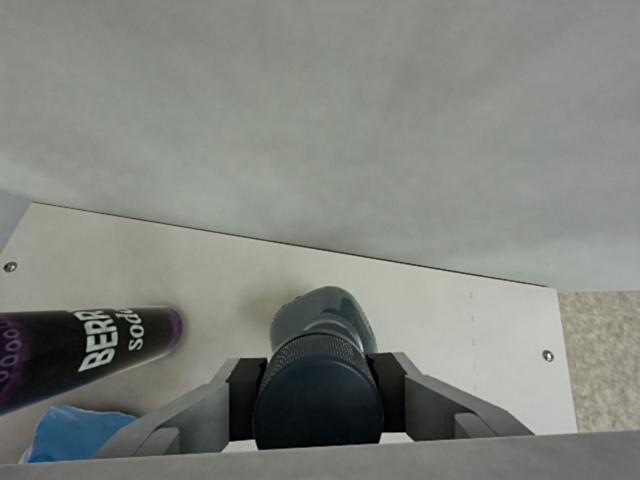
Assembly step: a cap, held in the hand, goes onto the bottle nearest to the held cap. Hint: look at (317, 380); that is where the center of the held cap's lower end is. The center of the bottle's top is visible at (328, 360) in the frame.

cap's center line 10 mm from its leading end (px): (318, 401)
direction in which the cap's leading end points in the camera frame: [-0.04, 0.01, 1.00]
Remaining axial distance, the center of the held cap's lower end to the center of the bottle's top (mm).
Hard to tell when looking along the axis: roughly 15 to 27 mm. A look from the side would settle it.
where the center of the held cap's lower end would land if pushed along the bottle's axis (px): (316, 366)
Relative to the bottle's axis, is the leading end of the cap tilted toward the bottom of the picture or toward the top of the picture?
up
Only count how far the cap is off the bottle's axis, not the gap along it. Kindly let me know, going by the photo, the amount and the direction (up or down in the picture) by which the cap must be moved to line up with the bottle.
Up, 2.4 mm
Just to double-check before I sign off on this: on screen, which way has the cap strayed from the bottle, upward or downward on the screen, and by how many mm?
Downward, 2.4 mm
